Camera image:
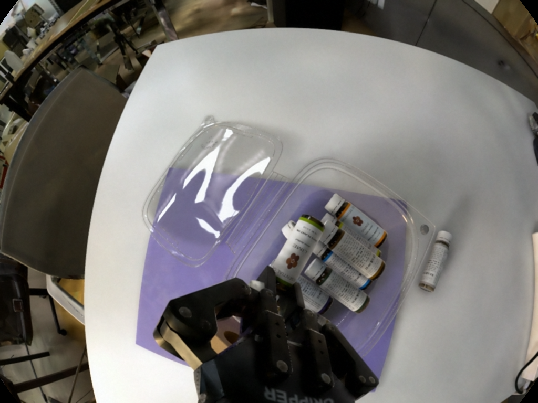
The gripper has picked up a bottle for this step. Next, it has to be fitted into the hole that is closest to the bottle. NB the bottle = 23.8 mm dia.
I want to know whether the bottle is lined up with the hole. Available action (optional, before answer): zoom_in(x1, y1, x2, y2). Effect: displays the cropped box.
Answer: zoom_in(150, 160, 370, 380)
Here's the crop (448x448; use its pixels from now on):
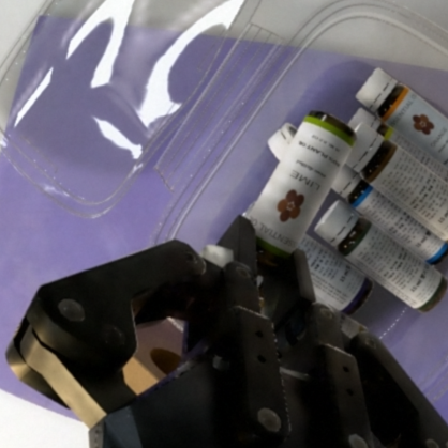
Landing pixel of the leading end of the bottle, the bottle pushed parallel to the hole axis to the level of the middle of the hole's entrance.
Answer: (179, 371)
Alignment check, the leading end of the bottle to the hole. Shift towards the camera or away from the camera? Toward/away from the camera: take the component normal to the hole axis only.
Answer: Away
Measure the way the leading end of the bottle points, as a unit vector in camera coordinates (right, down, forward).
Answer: [-0.51, 0.84, -0.18]
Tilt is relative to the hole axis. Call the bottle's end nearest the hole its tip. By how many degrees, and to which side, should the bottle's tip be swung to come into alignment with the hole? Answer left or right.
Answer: 2 degrees, left
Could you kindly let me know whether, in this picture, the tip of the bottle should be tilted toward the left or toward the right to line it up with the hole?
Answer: The tip should be tilted toward the left.
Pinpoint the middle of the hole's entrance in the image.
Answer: (177, 367)
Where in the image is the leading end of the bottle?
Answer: (250, 267)
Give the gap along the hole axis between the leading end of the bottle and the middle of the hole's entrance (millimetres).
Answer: 56.5 mm
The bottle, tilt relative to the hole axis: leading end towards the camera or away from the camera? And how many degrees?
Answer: Away, 1 degree
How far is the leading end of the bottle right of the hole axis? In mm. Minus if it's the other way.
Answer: 1.5
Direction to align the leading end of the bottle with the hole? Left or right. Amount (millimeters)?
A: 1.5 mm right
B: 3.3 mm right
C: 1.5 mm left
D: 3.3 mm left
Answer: C
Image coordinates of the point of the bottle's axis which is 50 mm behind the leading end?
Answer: (311, 163)
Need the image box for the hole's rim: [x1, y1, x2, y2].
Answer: [149, 348, 204, 387]
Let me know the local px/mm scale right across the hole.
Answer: 2.3
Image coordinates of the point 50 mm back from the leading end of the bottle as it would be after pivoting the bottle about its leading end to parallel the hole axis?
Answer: (314, 165)
